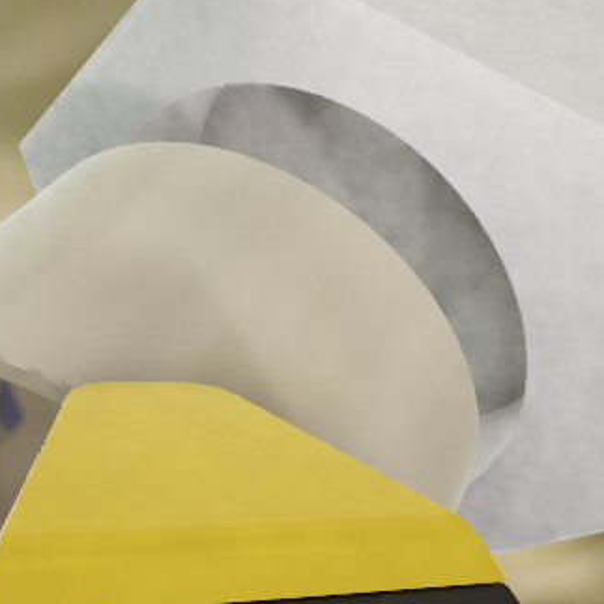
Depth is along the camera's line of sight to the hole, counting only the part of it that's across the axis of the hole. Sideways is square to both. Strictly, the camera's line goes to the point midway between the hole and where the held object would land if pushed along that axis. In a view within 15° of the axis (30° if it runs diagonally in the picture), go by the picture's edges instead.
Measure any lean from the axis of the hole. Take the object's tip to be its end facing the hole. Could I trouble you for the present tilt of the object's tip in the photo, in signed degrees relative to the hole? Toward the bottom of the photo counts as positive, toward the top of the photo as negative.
-6°
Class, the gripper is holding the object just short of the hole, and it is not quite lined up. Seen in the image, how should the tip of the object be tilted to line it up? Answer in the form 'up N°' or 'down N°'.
down 6°
